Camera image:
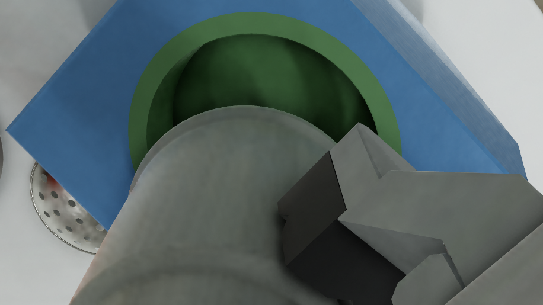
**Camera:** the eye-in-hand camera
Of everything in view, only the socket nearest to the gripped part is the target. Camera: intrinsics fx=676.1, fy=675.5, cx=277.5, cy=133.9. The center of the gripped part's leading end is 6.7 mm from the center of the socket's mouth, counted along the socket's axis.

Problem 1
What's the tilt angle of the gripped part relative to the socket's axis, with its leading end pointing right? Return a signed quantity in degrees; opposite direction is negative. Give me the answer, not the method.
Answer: -10

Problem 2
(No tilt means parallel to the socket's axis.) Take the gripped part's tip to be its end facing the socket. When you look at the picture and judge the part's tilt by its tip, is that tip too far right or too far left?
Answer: The tip is too far left.

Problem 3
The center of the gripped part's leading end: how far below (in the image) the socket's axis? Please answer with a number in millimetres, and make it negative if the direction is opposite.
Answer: 11.3

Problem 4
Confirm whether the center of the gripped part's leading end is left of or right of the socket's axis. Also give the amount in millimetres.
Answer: Left, 0.4 mm

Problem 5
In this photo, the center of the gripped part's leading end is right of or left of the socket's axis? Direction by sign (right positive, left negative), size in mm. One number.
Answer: -0.4

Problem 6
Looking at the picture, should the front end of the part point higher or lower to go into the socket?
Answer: higher

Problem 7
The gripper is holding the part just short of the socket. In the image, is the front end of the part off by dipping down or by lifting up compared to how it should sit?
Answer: down
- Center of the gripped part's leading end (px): (248, 220)
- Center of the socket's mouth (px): (258, 152)
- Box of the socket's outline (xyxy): [147, 33, 380, 258]
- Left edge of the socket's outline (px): (146, 142)
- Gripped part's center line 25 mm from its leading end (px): (232, 286)
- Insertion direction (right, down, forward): [0.23, -0.34, 0.91]
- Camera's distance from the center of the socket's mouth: 13.1 cm
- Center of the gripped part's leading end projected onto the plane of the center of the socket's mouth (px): (257, 205)
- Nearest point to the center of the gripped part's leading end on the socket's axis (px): (249, 166)
